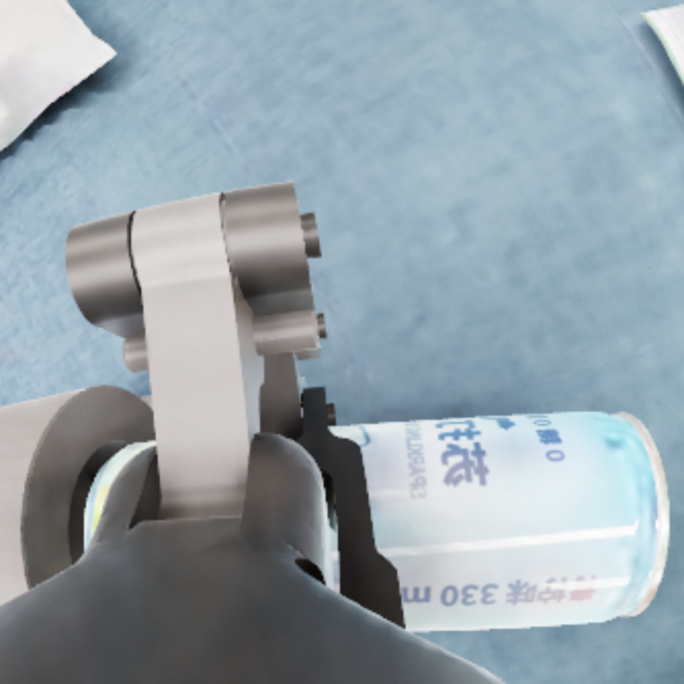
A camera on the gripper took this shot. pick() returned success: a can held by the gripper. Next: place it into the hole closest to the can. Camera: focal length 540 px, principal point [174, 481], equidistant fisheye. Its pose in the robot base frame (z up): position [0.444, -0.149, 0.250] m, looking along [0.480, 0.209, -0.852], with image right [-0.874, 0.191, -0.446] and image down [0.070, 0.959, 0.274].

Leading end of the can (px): [125, 533]
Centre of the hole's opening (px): [127, 532]
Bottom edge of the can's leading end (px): [126, 611]
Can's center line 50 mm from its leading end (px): [285, 530]
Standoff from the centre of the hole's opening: 2.4 mm
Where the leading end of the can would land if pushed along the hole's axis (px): [118, 533]
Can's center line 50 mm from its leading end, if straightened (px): [281, 528]
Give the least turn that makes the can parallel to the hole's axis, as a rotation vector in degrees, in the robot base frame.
[0, 4, 2]
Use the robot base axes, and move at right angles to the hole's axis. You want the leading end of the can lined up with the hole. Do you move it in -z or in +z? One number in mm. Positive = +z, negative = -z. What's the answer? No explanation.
-4.8
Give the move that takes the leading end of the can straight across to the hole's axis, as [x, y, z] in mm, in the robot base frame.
[0.0, 1.7, -4.8]
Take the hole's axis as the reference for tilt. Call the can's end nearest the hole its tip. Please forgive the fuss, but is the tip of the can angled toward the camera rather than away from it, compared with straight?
Yes
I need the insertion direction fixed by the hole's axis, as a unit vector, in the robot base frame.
[1.00, 0.00, 0.00]
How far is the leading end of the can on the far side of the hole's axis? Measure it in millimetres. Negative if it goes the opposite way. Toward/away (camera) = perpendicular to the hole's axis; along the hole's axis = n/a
-5.1
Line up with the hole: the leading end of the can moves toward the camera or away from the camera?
Away
